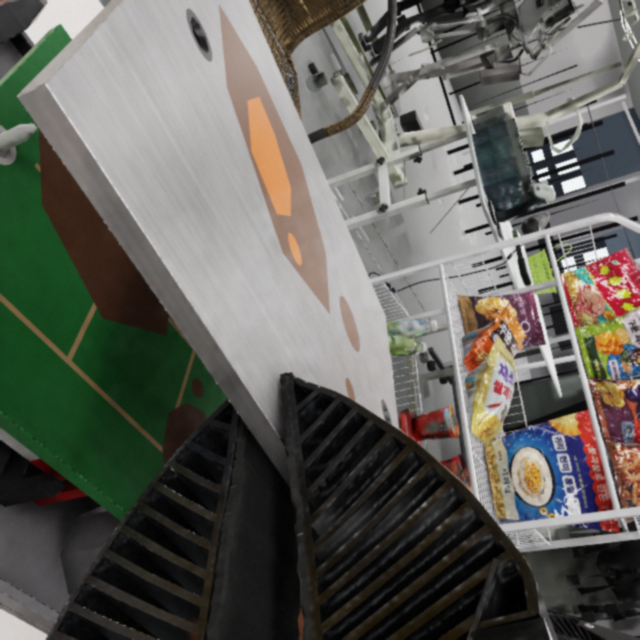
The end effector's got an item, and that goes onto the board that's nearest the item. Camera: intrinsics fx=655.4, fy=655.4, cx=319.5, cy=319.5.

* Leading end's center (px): [298, 270]
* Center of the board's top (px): [153, 319]
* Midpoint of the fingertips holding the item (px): [294, 433]
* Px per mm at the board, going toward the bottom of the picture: 3.8
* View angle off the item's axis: 76°
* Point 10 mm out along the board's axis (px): [184, 310]
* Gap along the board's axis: 44.0 mm
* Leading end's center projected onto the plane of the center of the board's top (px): [152, 317]
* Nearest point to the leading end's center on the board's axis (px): [299, 273]
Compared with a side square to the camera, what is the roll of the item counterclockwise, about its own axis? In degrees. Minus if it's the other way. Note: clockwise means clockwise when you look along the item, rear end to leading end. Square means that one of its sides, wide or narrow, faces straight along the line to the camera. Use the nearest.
32
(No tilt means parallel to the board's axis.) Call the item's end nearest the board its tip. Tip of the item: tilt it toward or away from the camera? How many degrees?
Away, 8°
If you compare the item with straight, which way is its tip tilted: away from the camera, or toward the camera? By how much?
Toward the camera, 8 degrees
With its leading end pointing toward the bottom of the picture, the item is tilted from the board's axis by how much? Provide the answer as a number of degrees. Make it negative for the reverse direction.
1
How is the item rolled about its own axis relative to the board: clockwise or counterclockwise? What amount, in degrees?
Clockwise, 3°
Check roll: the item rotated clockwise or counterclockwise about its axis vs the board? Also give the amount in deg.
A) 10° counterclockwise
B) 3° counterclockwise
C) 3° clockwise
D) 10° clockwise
C
